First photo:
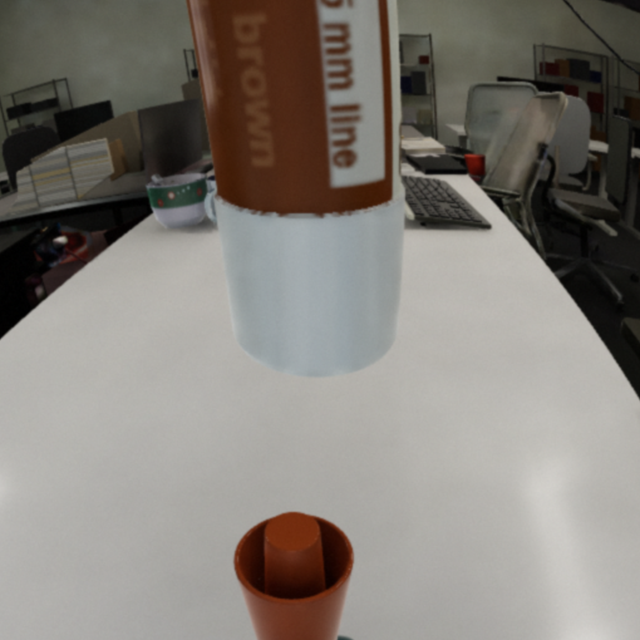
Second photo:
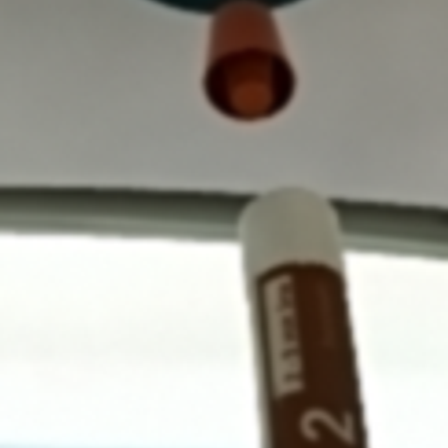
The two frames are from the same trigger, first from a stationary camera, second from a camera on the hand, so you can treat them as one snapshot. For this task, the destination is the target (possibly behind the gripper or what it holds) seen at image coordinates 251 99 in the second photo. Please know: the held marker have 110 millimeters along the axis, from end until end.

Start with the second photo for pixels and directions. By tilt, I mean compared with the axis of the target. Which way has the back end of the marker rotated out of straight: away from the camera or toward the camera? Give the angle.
Away from the camera, 7.9°
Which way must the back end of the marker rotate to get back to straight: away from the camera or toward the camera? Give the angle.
Toward the camera, 7.9°
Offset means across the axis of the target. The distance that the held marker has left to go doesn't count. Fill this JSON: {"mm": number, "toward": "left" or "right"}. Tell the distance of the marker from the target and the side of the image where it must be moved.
{"mm": 4, "toward": "left"}
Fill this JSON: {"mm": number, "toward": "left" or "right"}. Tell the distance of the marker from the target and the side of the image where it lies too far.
{"mm": 4, "toward": "right"}
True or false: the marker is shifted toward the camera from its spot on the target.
False
